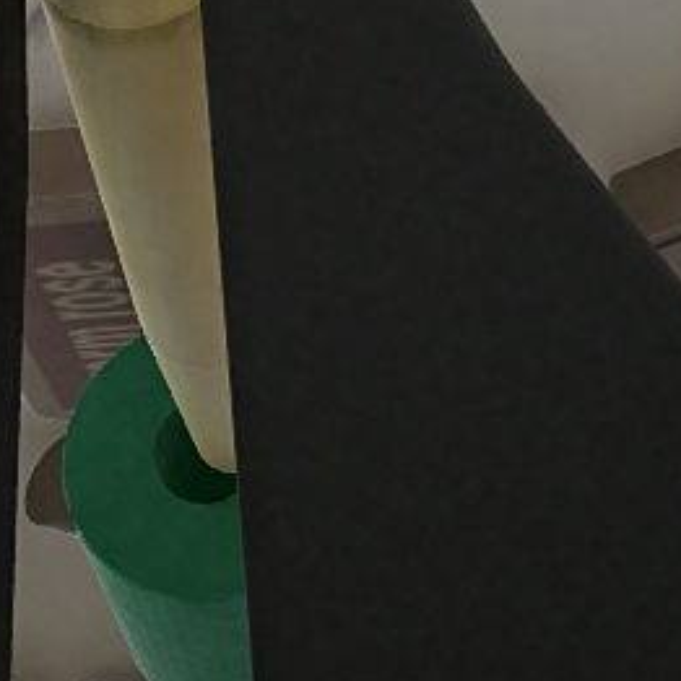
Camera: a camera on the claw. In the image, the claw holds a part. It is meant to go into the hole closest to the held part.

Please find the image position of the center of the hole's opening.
[205, 450]
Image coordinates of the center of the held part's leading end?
[235, 435]
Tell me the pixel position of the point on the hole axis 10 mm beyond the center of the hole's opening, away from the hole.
[194, 409]
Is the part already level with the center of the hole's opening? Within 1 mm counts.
no
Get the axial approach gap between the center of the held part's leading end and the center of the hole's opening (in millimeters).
18 mm
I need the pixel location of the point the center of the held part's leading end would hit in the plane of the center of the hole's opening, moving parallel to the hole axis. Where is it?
[252, 510]
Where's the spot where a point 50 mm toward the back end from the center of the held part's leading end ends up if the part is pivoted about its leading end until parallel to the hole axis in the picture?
[167, 140]
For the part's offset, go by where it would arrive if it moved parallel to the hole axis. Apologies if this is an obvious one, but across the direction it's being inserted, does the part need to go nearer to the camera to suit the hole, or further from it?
further
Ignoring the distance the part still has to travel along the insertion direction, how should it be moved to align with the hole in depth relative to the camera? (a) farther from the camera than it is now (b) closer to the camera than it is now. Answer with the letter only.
a
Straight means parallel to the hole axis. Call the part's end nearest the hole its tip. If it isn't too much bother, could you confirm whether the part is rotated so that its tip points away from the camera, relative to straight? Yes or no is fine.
Yes
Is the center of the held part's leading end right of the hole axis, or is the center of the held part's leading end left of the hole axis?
right
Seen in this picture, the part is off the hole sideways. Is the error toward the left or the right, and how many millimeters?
Toward the right, 3 mm
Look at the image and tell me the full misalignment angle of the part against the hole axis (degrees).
4.6°
